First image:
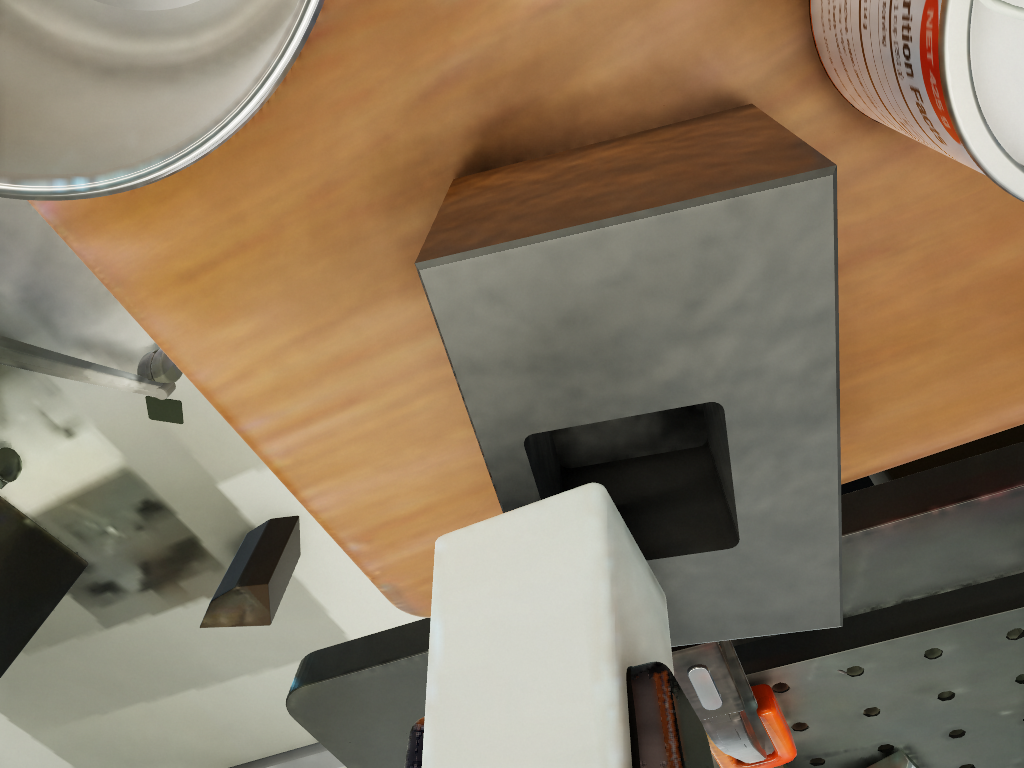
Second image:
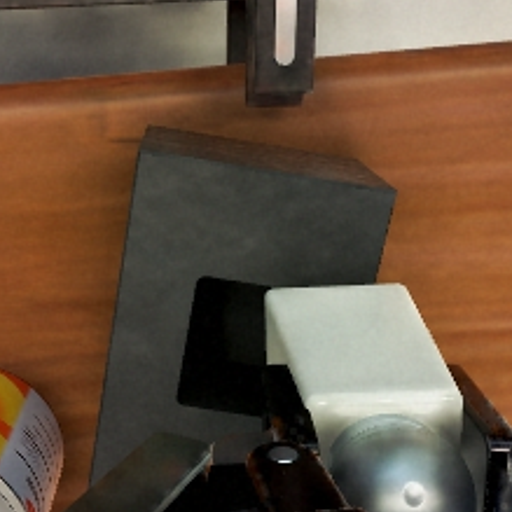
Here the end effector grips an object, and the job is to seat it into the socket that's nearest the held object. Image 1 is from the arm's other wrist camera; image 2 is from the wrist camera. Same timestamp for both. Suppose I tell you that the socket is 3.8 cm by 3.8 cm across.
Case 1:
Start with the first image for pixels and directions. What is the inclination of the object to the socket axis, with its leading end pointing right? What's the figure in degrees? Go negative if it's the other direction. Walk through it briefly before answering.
Leading end at (552, 567)
30 mm back along its center line: (556, 707)
If it were straight, that would be at (552, 706)
The difference has a component of 3.7 px right
At about 6.15 px/mm, that's 3.7 / 6.15 = 0.6 mm
Its rear end leans asin(0.6 / 30) = 1° that way, so its leading end points left
=> -1
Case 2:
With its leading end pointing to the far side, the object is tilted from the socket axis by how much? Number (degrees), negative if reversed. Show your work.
Leading end at (552, 567)
30 mm back along its center line: (556, 707)
If it were straight, that would be at (552, 706)
The difference has a component of 1.1 px to the far side
At about 3.71 px/mm, that's 1.1 / 3.71 = 0.3 mm
Its rear end leans asin(0.3 / 30) = 1° that way, so its leading end points to the near side
=> -1
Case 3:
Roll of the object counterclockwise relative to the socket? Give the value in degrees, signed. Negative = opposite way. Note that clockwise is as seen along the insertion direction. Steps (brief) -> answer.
Across its leading end, its midline runs from (475, 592) to (636, 539)
Matched to the socket, that would run from (467, 580) to (641, 553)
So it's rolled about 12° counterclockwise
=> 12
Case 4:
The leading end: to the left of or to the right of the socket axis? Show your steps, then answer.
Leading end at (552, 567), socket at (635, 494)
Gap along the axis ≈ 9.1 mm
Pushed straight in, it lands at (552, 534)
Its miss has a component of 85.4 px left
Scale that way ≈ 4.88 px/mm
Offset = 85.4 / 4.88 = 17.5 mm
=> Left
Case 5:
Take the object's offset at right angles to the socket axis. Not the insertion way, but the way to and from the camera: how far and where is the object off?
10.0 mm too far from the camera
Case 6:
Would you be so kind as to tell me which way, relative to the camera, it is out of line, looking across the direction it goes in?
Away from the camera
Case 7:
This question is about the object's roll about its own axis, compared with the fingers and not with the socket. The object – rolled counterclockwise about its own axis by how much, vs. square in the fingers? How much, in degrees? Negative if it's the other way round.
2
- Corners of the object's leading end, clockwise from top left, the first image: (431, 535), (600, 475), (668, 596), (513, 642)
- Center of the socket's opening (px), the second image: (255, 351)
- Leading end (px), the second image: (335, 350)
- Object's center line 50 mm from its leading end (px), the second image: (376, 447)
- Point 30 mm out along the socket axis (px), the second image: (265, 402)
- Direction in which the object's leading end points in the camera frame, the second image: [0.03, -0.25, 0.97]
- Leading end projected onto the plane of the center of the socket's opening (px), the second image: (329, 337)
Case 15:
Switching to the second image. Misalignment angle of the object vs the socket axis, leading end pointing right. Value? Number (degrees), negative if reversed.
1
